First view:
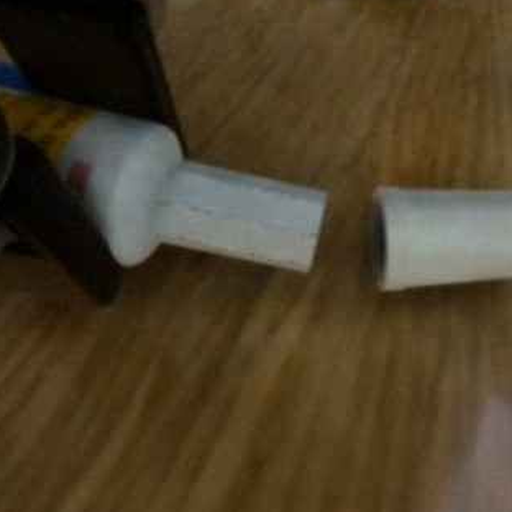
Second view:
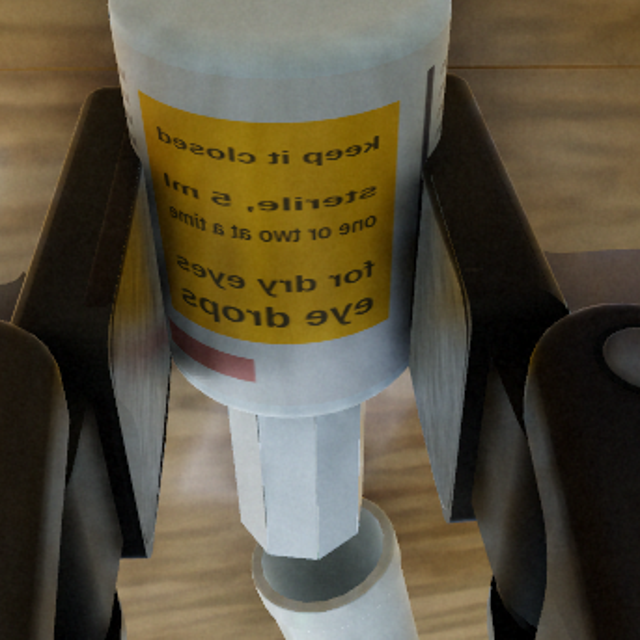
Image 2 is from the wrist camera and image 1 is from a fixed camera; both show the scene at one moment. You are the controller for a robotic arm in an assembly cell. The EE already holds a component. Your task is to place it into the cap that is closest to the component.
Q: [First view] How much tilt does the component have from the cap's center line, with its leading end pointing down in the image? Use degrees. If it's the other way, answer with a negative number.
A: 14.4
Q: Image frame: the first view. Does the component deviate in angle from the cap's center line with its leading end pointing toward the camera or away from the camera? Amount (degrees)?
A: Toward, 0.5°
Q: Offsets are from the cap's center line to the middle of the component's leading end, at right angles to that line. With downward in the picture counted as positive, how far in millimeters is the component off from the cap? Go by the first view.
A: -1.6 mm
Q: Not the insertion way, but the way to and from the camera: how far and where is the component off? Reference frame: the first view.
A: 2.5 mm too close to the camera
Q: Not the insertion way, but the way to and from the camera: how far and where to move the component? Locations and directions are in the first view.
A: 2.5 mm farther from the camera
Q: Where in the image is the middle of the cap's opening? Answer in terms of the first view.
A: (377, 238)
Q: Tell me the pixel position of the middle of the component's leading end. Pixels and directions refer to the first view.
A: (318, 232)
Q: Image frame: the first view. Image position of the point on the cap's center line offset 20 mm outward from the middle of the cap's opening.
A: (271, 242)
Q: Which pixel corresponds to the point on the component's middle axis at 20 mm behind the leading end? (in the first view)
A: (208, 208)
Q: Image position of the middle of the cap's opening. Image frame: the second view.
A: (322, 548)
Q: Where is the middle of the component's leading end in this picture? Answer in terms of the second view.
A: (302, 507)
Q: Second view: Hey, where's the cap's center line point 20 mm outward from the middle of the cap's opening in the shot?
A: (281, 440)
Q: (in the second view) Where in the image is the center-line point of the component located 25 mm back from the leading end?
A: (296, 360)
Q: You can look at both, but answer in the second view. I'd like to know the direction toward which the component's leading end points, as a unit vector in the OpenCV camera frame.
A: [-0.01, 0.76, 0.65]
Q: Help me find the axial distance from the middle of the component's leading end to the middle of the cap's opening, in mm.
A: 11.3 mm
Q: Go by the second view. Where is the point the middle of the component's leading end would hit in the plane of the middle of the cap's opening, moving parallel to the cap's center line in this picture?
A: (324, 566)
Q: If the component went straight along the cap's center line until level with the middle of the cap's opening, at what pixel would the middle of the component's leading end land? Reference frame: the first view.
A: (379, 230)
